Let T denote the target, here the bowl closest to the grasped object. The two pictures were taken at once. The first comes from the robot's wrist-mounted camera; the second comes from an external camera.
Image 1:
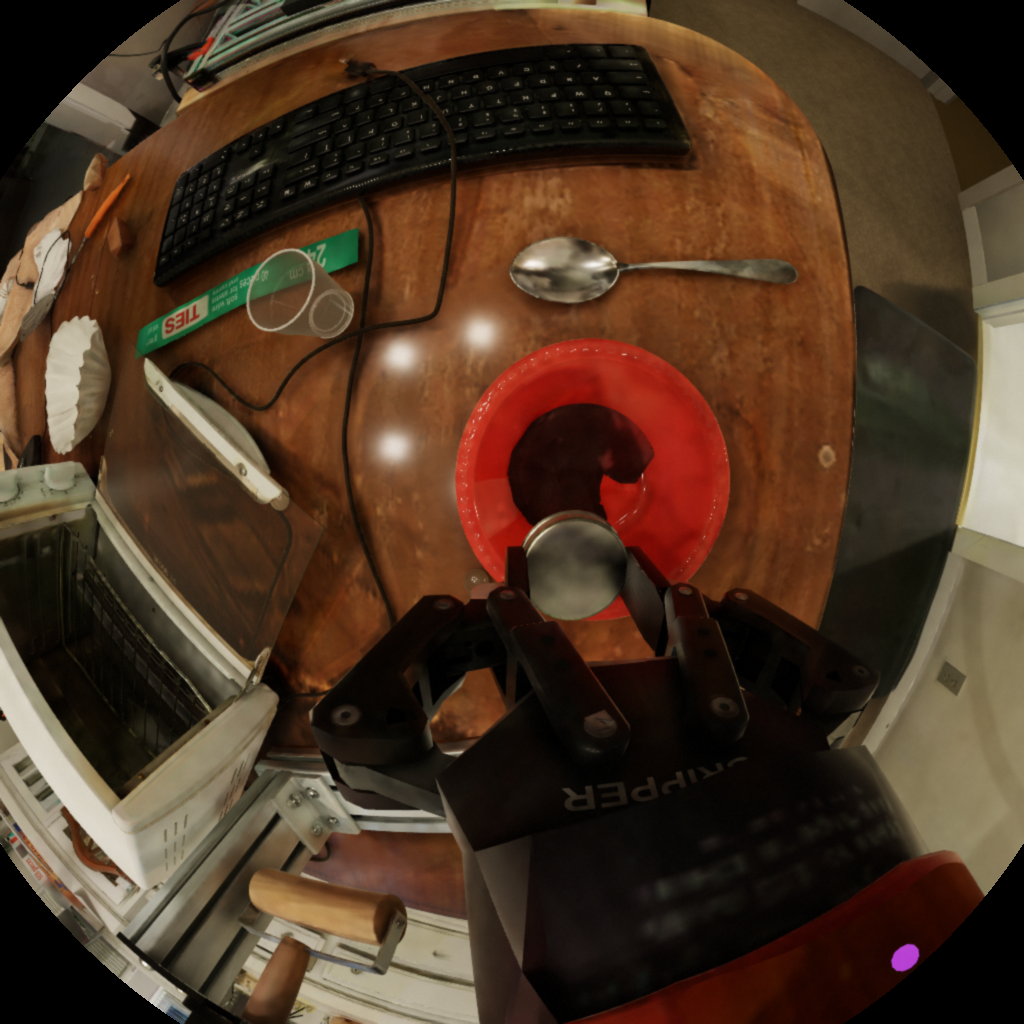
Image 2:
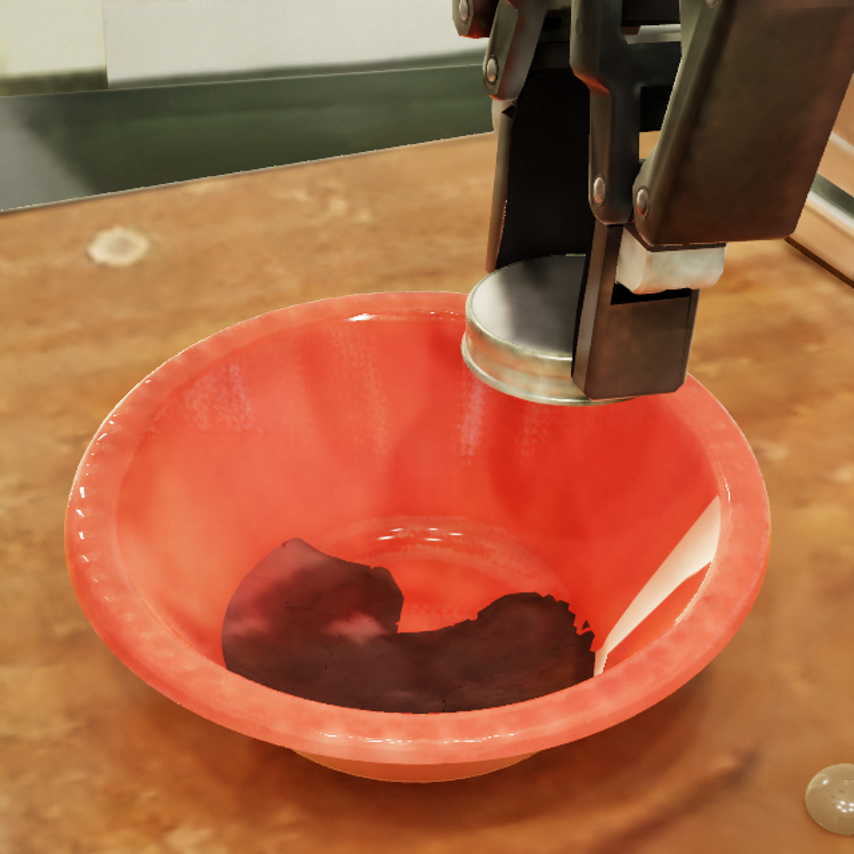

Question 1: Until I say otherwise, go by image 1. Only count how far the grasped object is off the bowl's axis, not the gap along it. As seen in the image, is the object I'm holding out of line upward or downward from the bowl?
downward

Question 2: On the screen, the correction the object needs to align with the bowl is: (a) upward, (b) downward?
(a) upward

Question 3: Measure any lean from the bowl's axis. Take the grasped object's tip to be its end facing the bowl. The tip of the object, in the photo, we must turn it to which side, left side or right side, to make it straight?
right

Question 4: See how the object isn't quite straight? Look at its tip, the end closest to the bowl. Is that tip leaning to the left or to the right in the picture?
Left

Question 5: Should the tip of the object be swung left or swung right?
It should be swung right.

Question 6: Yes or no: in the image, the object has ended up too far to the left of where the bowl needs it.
Yes

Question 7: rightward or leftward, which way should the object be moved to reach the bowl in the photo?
rightward

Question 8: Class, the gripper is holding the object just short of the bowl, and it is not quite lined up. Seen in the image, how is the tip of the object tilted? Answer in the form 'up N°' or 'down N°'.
up 2°

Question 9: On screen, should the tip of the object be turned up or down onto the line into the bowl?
down
